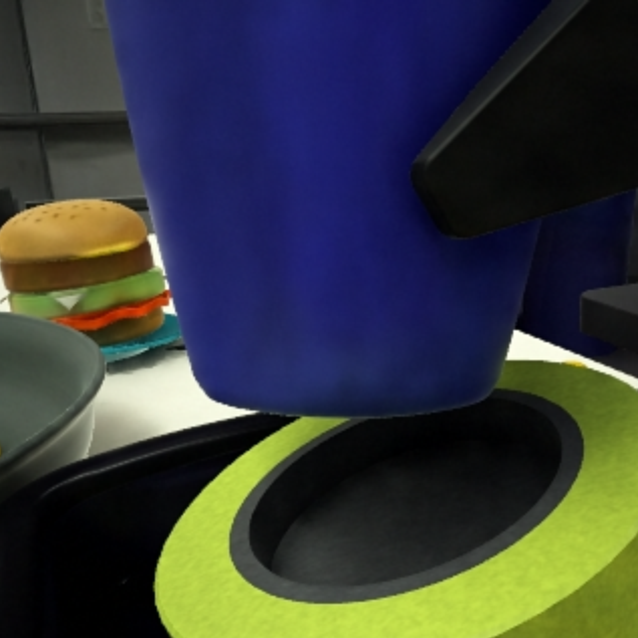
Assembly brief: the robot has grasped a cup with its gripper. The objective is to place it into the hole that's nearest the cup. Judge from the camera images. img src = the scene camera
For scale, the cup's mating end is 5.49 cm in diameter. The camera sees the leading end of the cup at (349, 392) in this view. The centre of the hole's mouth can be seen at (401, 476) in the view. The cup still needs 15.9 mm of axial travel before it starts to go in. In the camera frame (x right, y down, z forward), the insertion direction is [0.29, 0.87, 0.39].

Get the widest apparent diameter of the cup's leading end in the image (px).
289 px
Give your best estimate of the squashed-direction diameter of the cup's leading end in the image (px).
52 px
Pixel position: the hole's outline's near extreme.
(437, 566)
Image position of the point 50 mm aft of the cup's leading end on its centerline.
(349, 88)
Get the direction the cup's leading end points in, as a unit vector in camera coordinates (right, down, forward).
[-0.01, 0.99, 0.17]
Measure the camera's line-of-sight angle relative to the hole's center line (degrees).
61 deg
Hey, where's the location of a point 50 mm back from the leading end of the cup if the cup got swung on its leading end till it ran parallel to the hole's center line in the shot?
(241, 97)
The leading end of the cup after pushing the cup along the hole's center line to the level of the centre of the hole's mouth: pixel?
(378, 469)
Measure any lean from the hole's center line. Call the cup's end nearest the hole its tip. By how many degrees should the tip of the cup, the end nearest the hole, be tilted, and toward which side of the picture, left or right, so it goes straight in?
20° to the right
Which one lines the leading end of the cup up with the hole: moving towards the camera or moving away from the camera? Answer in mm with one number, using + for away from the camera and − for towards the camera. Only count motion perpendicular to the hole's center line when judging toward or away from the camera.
-6
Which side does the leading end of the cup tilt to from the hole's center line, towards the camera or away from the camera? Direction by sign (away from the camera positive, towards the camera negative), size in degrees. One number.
-11
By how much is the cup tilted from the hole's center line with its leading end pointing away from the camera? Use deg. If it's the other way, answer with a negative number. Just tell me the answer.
-11
